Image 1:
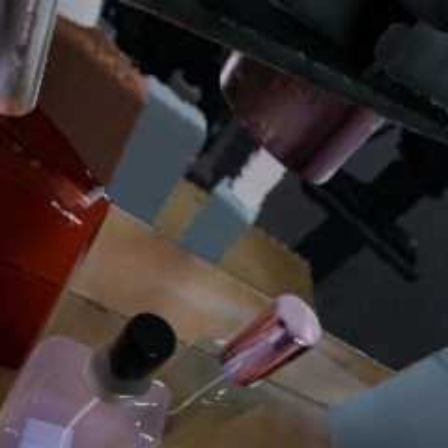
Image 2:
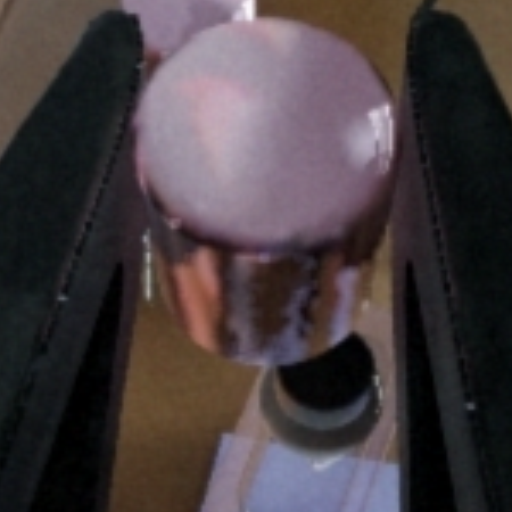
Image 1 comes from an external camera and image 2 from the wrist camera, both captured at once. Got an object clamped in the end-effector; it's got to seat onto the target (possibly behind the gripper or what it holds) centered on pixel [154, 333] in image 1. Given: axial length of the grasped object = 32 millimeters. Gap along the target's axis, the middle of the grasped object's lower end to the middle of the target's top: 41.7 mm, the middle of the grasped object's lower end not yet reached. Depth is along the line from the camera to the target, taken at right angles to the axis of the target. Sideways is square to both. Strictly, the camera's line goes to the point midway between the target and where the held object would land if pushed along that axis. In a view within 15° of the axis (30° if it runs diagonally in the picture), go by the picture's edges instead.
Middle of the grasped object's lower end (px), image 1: [277, 128]
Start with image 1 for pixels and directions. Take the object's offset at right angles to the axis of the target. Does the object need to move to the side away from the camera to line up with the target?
No
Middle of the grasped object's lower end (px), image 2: [267, 266]
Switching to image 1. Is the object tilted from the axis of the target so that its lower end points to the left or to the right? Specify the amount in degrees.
0°
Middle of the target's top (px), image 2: [325, 365]
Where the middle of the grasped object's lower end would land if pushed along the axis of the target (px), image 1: [141, 304]
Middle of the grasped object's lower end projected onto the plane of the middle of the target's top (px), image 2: [267, 382]
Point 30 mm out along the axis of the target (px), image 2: [337, 285]
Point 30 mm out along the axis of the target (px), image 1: [244, 231]
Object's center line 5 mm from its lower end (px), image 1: [304, 92]
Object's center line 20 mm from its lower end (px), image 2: [266, 181]
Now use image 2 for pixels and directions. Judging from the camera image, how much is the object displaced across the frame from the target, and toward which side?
6.5 mm toward the left
